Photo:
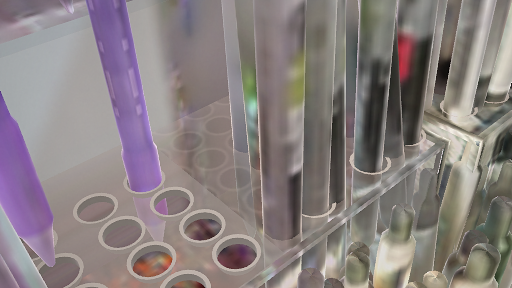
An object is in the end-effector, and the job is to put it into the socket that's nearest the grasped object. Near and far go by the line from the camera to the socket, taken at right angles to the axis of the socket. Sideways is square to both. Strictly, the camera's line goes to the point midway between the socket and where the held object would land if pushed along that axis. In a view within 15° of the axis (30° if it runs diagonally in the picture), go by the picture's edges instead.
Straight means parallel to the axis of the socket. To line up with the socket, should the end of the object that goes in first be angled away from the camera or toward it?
away

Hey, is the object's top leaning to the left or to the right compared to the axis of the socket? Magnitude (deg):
1 degree left

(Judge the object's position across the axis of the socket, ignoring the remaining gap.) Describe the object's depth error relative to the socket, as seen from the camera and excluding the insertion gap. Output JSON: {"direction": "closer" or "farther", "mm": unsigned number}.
{"direction": "farther", "mm": 2.0}

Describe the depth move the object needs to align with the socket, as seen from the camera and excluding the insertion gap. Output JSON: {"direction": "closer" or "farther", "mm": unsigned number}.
{"direction": "closer", "mm": 2.0}

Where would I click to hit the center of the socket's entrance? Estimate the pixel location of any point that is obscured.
(58, 272)

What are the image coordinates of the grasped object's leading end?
(52, 266)

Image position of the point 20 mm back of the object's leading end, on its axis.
(28, 210)

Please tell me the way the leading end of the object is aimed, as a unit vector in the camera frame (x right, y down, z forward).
[0.11, 0.84, 0.53]

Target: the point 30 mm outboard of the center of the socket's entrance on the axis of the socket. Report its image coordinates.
(25, 190)

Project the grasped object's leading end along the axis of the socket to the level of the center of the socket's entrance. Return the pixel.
(53, 268)

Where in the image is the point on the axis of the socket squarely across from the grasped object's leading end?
(57, 270)
